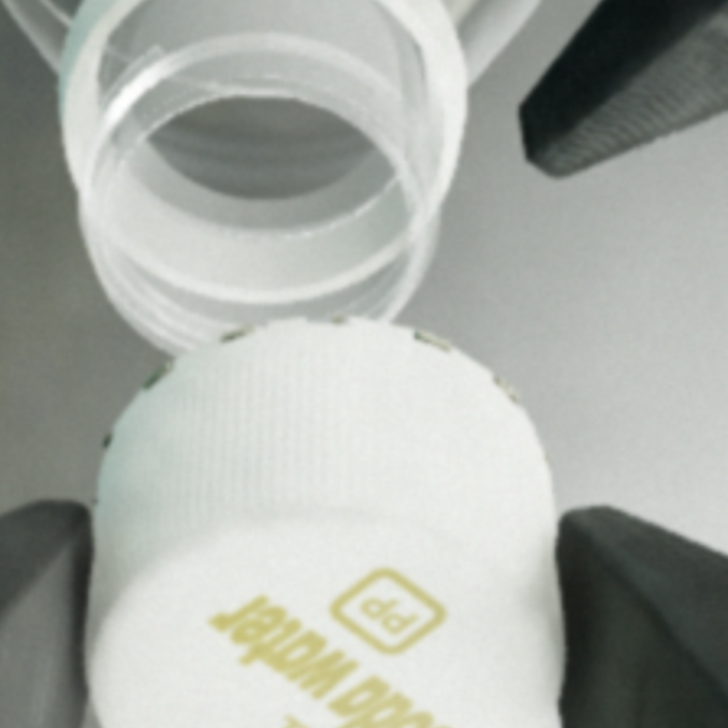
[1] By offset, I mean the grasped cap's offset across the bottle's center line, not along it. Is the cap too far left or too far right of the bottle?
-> right
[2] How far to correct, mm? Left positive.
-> 4.7 mm
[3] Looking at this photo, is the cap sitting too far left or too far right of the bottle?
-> It's sitting too far right.
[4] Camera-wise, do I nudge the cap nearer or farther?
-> nearer
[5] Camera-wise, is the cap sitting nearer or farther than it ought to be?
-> farther
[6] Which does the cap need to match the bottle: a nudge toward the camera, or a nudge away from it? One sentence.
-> It needs a nudge toward the camera.
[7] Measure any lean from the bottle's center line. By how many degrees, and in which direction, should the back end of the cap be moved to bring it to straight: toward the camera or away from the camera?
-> 5°, toward the camera
